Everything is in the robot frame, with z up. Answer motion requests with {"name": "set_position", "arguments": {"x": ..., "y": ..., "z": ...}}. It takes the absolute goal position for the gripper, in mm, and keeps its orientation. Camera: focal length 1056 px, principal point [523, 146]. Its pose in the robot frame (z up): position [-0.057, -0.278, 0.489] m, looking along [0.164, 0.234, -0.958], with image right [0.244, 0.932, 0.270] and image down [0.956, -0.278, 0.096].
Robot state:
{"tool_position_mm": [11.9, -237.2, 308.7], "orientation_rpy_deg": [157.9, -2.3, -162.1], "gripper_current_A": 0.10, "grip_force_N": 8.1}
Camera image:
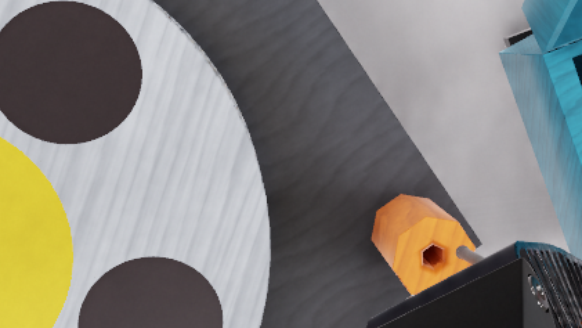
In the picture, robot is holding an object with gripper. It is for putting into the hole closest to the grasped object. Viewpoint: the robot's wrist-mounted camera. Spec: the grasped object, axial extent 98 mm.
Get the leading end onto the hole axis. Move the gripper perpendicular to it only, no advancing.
{"name": "set_position", "arguments": {"x": 17.5, "y": -240.9, "z": 308.7}}
